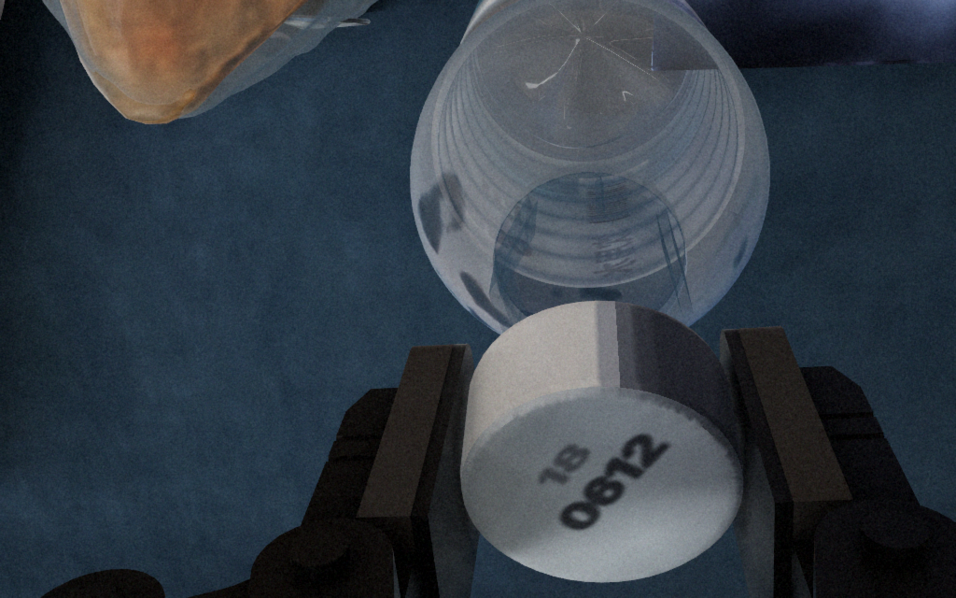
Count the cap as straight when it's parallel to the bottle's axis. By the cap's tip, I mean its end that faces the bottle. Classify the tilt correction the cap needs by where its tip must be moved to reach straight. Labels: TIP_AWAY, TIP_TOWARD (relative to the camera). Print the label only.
TIP_AWAY
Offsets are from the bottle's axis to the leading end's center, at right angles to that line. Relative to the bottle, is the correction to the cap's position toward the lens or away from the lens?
Toward the lens
